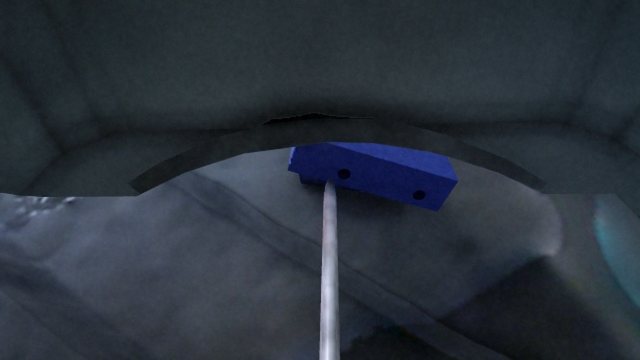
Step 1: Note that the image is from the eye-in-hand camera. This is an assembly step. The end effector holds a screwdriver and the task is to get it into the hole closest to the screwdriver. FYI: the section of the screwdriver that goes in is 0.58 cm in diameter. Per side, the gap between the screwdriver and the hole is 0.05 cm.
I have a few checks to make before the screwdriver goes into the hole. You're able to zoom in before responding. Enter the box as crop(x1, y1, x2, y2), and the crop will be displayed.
crop(290, 140, 390, 240)
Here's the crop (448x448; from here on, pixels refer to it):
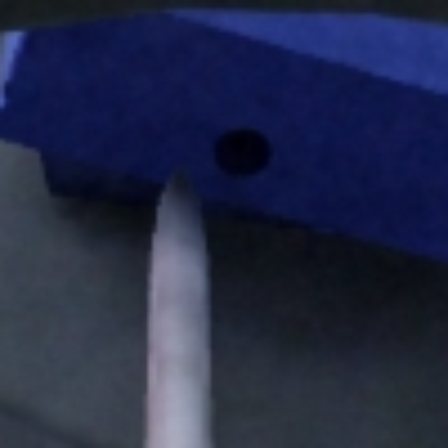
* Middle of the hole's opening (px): x=242, y=152
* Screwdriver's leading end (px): x=179, y=173
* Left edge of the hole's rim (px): x=213, y=153
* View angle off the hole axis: 35 deg
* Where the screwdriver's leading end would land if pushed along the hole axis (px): x=179, y=135
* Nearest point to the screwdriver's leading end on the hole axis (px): x=244, y=191

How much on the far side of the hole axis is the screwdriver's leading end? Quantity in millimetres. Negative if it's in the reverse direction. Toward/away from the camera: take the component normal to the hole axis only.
-2.6

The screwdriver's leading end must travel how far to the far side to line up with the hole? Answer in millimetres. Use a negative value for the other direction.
2.6

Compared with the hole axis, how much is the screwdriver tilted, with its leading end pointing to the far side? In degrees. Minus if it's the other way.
4

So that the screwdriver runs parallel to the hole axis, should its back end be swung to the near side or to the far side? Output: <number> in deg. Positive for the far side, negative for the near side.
4

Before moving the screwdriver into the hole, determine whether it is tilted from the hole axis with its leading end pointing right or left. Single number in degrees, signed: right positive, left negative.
-1
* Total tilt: 4 deg
